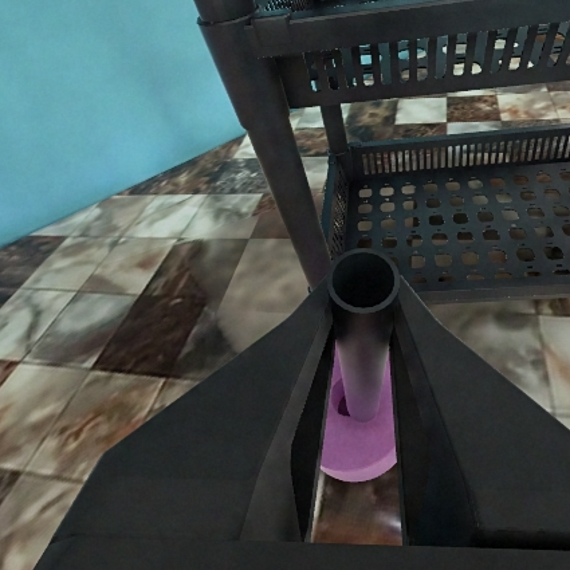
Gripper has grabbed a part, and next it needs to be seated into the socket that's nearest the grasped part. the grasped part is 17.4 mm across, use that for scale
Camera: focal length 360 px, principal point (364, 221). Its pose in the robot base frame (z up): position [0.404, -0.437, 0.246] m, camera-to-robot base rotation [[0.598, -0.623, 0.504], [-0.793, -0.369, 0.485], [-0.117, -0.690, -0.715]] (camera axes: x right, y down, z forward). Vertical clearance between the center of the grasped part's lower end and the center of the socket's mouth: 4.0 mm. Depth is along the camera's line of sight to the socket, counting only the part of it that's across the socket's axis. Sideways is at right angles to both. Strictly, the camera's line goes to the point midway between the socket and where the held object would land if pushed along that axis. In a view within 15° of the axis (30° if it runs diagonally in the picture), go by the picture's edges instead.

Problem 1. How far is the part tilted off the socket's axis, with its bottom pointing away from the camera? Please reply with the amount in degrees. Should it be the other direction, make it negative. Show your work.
Bottom at (363, 404)
50 mm back along its center line: (363, 380)
If it were straight, that would be at (349, 368)
The difference has a component of 16.1 px nearer to the camera
At about 2.22 px/mm, that's 16.1 / 2.22 = 7.3 mm
Its top leans asin(7.3 / 50) = 8° that way, so its bottom points further from the camera
Final answer: 8
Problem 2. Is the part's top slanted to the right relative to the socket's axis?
Yes
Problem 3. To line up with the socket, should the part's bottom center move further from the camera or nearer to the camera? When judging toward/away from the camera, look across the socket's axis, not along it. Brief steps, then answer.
Bottom at (363, 404), socket at (349, 395)
Gap along the axis ≈ 4.0 mm
Pushed straight in, it lands at (363, 406)
Its miss has a component of 17.0 px nearer to the camera
Scale that way ≈ 1.83 px/mm
Offset = 17.0 / 1.83 = 9.3 mm
Final answer: Further
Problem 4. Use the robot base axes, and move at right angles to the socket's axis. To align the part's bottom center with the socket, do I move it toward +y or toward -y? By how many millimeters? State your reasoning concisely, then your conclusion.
Move to the right ≈ -5.0 mm, along [0.87, -0.49, 0.00]
Move further from the camera ≈ 9.3 mm, along [0.49, 0.87, 0.00]
y: -5.0 × -0.49 + 9.3 × 0.87 = 10.5 mm
Final answer: 10.5 mm +y
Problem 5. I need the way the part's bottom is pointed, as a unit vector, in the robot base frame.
[0.01, 0.16, -0.99]
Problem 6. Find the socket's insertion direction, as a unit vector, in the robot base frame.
[0.00, 0.00, -1.00]
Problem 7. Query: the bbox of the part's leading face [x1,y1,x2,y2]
[347, 387, 379, 422]
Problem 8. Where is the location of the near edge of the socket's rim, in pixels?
(356, 414)
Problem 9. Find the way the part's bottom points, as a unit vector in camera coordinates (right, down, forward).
[0.00, 0.61, 0.79]
